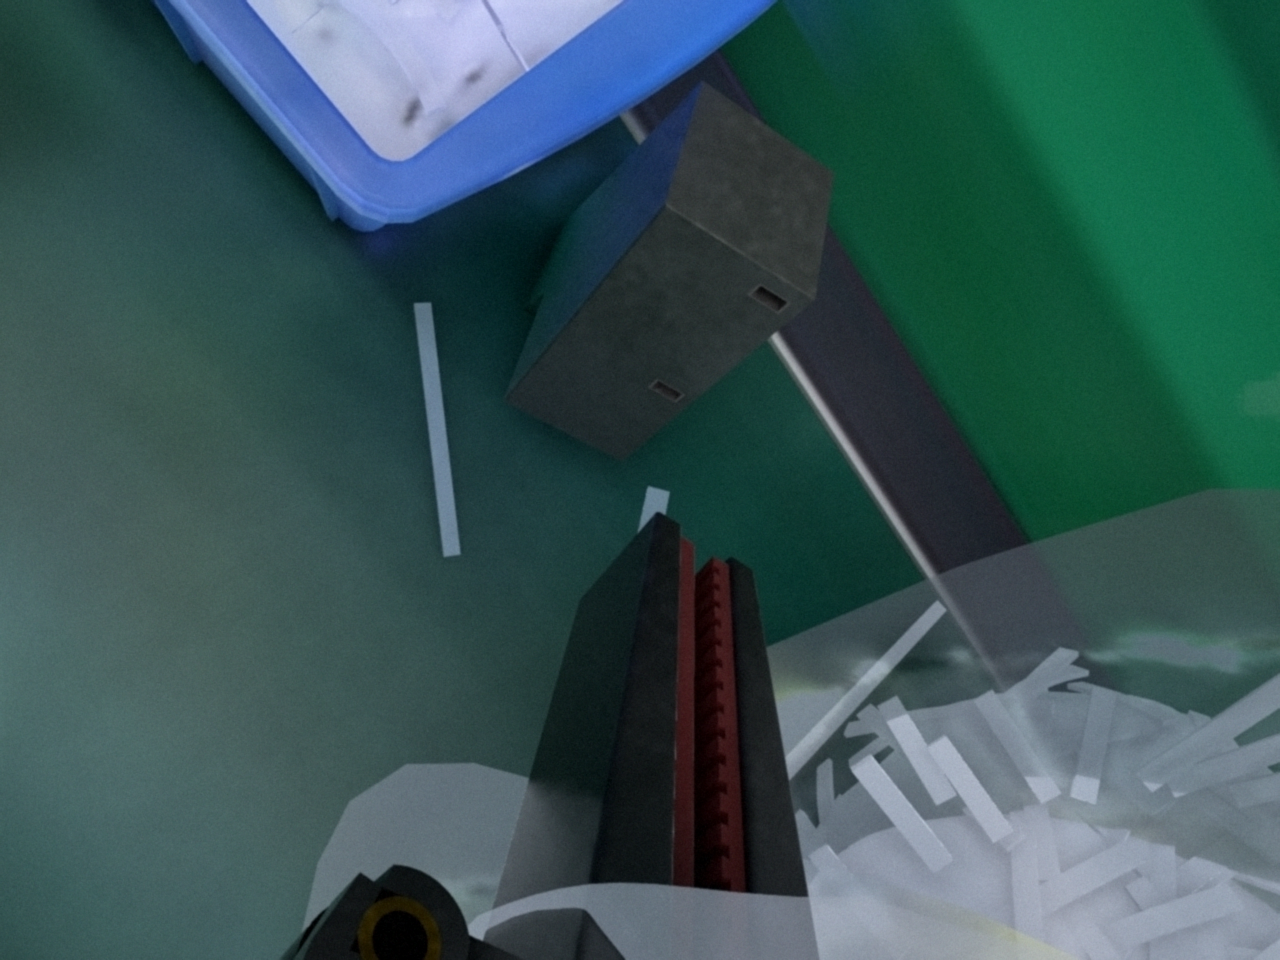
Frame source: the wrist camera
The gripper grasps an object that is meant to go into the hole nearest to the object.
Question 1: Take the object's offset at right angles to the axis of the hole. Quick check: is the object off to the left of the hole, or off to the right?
It's off to the right.
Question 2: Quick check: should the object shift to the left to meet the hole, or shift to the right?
It should shift to the left.
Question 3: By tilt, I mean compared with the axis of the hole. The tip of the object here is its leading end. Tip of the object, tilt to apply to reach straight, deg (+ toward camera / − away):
17°
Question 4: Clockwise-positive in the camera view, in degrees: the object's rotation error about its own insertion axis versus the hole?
-21°
